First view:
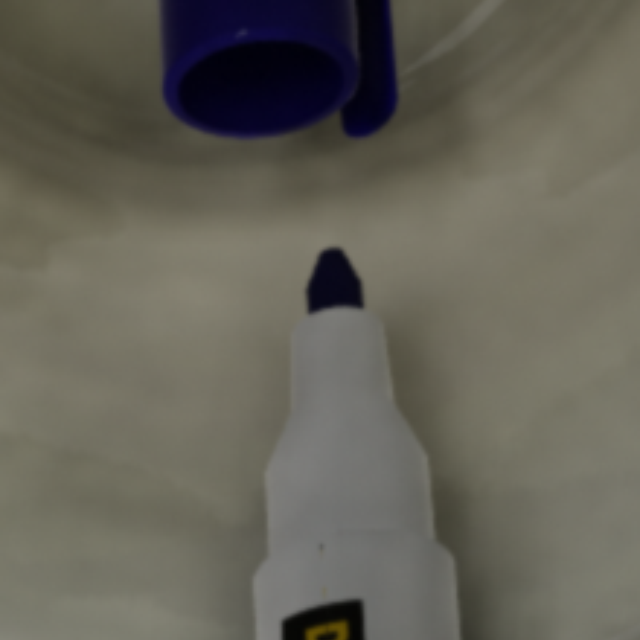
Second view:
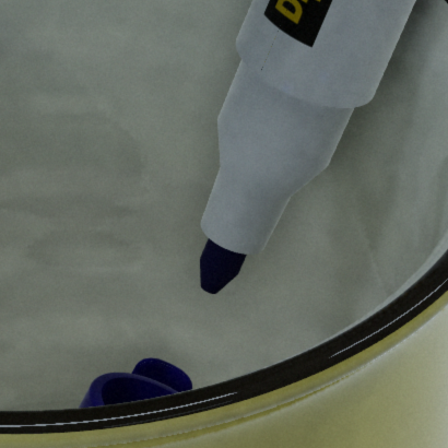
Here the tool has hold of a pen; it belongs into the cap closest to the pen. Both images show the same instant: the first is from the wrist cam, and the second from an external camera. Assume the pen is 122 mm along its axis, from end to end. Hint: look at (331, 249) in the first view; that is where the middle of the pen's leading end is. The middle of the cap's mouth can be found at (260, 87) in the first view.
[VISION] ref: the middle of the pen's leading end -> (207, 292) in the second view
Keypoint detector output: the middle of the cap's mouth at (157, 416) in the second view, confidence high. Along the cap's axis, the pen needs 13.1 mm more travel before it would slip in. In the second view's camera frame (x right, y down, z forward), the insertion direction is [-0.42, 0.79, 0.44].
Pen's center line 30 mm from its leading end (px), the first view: (354, 593)
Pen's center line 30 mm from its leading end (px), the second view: (310, 54)
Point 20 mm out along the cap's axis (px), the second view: (241, 265)
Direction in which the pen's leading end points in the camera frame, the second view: [-0.32, 0.80, 0.50]
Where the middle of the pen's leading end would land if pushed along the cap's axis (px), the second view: (153, 389)
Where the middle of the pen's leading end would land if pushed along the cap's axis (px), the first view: (322, 96)
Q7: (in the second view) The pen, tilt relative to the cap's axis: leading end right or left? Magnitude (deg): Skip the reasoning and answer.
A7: Right, 5°
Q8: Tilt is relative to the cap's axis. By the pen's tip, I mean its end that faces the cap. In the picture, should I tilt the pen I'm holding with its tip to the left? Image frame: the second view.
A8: Yes
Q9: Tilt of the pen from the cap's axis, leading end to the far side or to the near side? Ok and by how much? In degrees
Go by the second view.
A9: Far side, 4°
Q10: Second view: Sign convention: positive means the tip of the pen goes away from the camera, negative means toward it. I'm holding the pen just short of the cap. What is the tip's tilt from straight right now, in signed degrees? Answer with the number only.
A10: 4
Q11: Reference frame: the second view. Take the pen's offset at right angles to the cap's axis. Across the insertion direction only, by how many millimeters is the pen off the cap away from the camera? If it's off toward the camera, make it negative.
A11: +5.1 mm
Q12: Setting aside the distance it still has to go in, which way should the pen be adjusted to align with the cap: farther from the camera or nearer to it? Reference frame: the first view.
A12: Nearer
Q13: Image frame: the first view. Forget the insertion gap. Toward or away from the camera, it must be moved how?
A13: Toward the camera
